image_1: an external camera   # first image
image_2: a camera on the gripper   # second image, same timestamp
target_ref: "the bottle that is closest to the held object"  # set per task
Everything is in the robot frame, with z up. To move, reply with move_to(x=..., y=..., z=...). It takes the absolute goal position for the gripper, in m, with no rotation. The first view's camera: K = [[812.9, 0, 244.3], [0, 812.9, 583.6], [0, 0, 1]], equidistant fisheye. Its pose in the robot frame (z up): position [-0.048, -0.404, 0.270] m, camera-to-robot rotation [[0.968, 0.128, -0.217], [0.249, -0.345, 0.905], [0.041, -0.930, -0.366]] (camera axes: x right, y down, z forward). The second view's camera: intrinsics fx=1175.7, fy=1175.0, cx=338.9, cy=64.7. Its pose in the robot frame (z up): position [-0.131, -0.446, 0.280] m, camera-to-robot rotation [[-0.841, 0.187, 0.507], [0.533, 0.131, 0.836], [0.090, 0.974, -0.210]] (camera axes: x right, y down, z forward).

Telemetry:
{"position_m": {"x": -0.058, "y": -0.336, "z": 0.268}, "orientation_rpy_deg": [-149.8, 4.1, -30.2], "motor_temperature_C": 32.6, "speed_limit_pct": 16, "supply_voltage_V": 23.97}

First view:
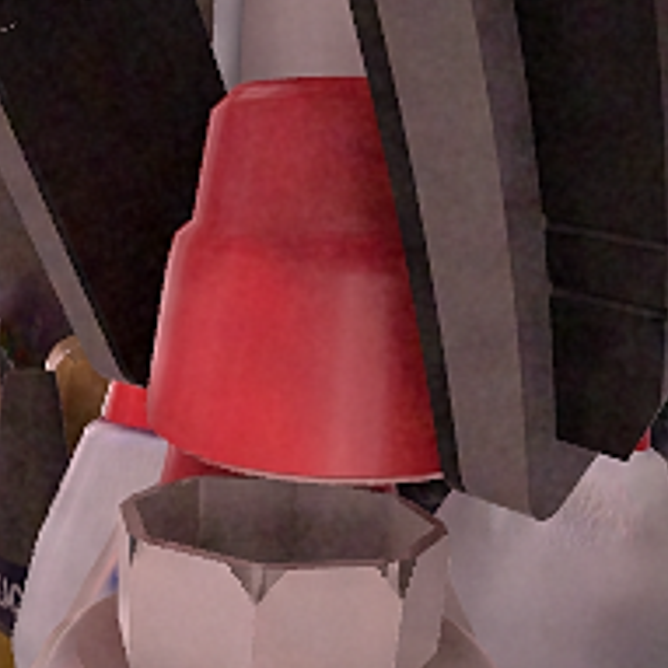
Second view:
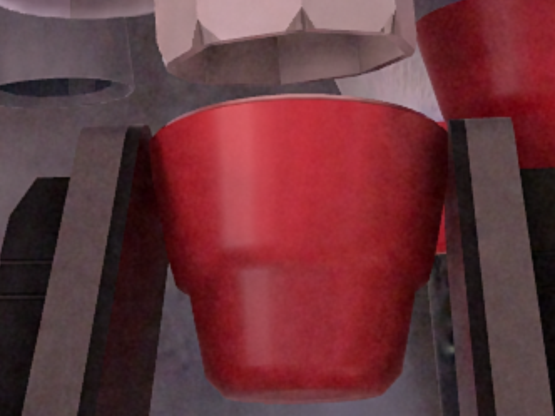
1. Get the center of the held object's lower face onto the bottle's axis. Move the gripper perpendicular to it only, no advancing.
move_to(x=-0.062, y=-0.343, z=0.268)
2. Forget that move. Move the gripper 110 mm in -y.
move_to(x=-0.058, y=-0.446, z=0.268)
